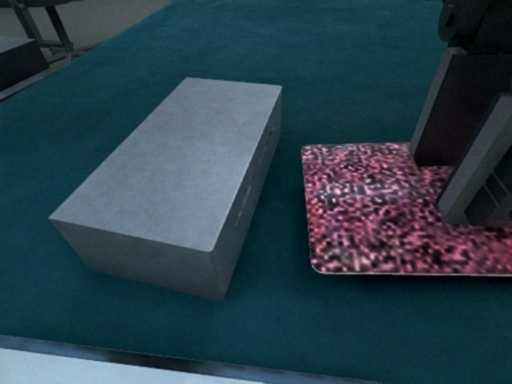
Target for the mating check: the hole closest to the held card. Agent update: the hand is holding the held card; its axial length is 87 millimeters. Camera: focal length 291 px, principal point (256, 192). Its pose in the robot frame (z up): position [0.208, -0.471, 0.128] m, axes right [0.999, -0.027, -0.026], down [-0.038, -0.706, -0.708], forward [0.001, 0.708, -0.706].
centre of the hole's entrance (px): (258, 165)

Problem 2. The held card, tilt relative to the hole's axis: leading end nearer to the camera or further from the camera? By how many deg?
nearer, 6°

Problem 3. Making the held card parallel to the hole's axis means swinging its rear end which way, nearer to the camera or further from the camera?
nearer

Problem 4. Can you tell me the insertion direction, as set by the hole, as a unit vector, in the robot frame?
[-0.96, 0.28, 0.00]

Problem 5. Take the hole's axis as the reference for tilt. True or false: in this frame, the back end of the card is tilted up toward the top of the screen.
True

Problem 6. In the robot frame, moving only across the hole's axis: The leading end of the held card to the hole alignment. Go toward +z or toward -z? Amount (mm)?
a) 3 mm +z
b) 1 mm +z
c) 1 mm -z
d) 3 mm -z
a
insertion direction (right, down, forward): [-0.97, -0.16, 0.19]

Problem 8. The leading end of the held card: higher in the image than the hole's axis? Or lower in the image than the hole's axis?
lower
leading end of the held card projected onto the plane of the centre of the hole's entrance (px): (253, 185)
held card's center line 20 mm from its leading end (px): (367, 193)

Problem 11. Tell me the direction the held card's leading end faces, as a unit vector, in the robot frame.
[-1.00, 0.08, -0.05]

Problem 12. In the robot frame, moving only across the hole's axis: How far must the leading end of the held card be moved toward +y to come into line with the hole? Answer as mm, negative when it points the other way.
7

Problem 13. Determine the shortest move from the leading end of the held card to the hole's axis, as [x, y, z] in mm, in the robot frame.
[2.0, 7.0, 3.1]
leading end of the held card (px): (305, 194)
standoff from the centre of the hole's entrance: 18 mm
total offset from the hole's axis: 8 mm
